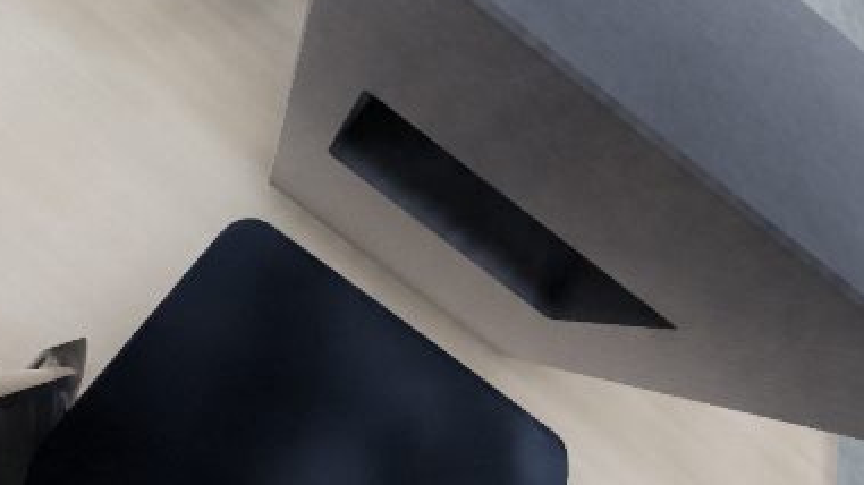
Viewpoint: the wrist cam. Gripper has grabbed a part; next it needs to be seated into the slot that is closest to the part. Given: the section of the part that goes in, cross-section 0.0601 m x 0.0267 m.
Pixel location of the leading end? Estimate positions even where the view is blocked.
[390, 312]
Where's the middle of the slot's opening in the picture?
[474, 226]
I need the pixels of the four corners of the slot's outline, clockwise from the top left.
[364, 87], [680, 330], [549, 319], [326, 151]
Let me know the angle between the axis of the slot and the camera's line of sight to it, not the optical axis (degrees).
65 deg
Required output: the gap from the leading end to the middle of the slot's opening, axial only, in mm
21 mm
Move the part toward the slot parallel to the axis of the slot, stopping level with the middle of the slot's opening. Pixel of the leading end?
[447, 209]
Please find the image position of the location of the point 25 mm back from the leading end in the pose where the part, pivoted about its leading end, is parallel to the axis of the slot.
[298, 478]
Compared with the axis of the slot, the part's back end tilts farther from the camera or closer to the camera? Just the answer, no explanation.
farther
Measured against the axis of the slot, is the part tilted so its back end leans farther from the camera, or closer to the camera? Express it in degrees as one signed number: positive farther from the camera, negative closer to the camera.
8
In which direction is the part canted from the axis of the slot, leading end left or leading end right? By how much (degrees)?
right, 2 deg
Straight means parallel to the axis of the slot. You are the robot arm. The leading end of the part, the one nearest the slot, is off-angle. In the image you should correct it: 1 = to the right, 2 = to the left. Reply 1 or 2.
2
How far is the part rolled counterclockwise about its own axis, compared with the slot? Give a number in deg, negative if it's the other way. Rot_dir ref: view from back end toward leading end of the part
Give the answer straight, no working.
-4
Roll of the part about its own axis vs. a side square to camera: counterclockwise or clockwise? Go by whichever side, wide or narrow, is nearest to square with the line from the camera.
clockwise
